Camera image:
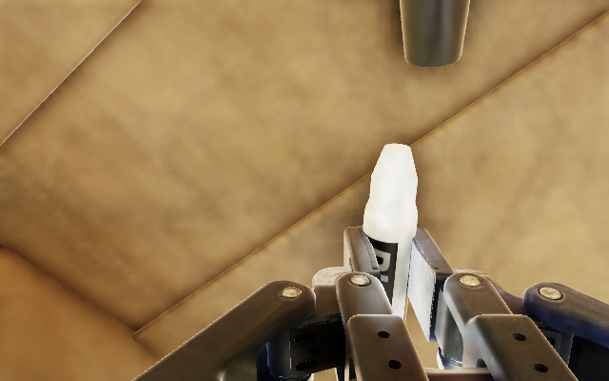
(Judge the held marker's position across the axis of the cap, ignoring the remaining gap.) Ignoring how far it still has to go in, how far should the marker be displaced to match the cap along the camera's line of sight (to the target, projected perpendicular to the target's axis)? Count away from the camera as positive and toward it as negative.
+4.5 mm
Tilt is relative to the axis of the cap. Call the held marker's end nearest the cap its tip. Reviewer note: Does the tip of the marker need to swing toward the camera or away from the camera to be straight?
The tip needs to swing 10° toward the camera.
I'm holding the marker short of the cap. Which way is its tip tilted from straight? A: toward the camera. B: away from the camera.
B
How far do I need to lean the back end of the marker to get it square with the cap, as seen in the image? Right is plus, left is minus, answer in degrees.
5°
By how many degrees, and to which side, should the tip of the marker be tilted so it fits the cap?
5° to the left
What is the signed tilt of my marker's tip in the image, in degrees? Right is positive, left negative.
5°
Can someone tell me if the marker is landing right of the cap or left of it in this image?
It's landing left of it.
